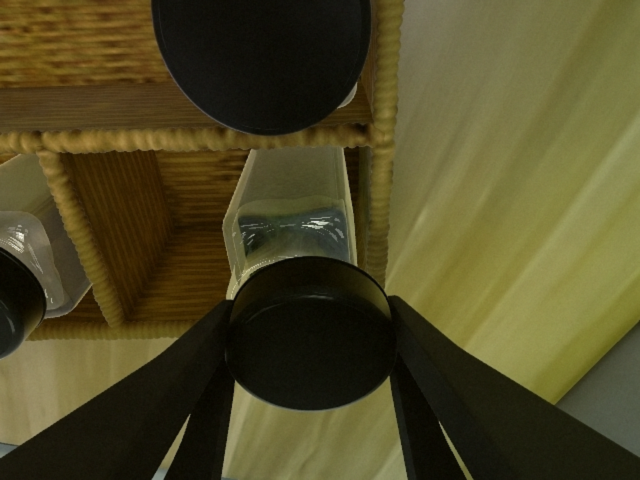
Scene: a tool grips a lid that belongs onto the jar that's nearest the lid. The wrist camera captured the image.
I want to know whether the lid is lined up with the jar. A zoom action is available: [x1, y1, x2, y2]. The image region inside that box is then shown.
[120, 140, 460, 480]
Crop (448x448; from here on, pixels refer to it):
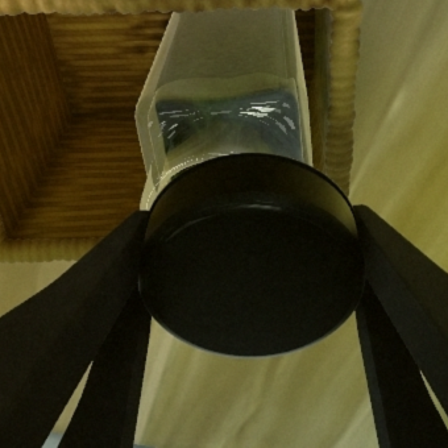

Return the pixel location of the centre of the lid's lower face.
(252, 239)

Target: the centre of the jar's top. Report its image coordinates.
(224, 221)

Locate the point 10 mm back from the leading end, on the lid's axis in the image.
(252, 275)

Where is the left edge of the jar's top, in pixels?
(138, 216)

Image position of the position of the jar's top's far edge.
(221, 280)

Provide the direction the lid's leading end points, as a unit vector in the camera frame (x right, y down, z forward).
[-0.02, -0.52, 0.85]

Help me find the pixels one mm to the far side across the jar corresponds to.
3.4

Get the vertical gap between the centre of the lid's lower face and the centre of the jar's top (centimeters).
0.77 cm

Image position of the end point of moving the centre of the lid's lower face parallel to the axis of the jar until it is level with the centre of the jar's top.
(252, 214)

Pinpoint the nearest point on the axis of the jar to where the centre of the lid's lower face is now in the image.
(221, 246)

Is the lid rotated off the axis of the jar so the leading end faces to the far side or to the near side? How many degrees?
far side, 1 degree

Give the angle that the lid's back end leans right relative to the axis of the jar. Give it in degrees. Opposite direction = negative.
1
